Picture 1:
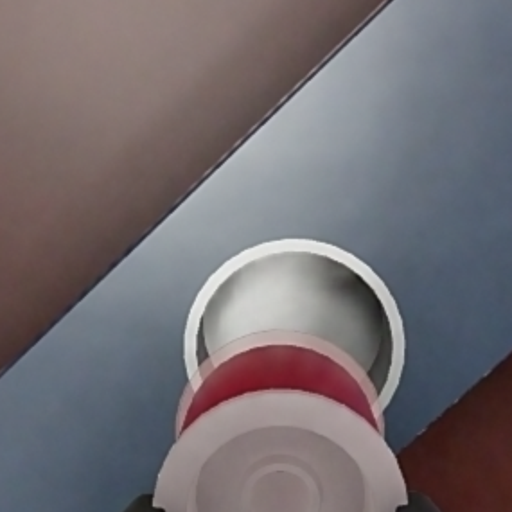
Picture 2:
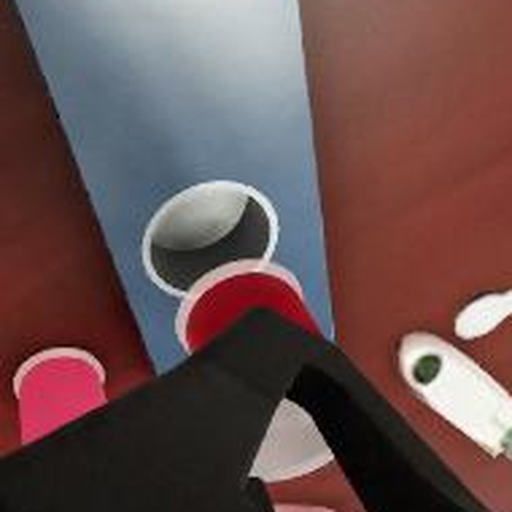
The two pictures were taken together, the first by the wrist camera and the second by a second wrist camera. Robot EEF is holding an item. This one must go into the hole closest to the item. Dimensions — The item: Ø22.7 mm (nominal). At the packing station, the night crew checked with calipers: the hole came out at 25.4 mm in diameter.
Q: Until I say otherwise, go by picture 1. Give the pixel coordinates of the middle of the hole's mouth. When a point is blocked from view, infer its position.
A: x=294, y=349
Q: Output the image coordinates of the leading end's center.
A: x=279, y=429
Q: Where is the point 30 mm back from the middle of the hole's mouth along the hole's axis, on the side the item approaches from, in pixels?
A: x=298, y=410
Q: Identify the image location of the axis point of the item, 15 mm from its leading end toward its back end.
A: x=280, y=472
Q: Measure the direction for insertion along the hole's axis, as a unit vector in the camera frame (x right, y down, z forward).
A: [-0.01, -0.21, 0.98]
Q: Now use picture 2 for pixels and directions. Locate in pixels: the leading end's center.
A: x=238, y=311
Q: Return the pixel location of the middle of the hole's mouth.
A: x=211, y=243
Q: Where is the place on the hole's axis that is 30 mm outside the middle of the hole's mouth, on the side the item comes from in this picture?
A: x=257, y=342
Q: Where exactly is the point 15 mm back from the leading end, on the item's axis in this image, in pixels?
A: x=266, y=372
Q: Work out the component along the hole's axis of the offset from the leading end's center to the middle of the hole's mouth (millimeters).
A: 25.2
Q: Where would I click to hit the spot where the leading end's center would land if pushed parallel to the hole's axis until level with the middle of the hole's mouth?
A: x=201, y=231
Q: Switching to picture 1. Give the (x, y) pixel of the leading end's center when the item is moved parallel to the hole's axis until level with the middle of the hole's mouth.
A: x=279, y=375
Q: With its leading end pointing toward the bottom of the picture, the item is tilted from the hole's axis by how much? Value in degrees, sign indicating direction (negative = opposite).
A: 0
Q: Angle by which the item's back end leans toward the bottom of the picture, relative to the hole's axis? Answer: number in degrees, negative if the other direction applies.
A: 0
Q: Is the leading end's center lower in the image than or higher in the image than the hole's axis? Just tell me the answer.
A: Lower
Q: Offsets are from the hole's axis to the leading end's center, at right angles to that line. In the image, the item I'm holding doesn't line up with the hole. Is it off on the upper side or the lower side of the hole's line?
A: lower
